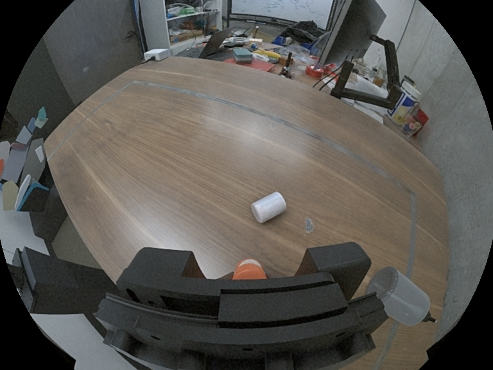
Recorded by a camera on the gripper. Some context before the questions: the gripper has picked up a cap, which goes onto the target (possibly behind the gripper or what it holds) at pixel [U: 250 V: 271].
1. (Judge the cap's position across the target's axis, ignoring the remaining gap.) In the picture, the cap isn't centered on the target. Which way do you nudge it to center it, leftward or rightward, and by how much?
Rightward, 1.4 mm

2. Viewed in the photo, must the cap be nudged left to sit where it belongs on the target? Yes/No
No

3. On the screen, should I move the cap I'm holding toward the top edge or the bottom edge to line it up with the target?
top
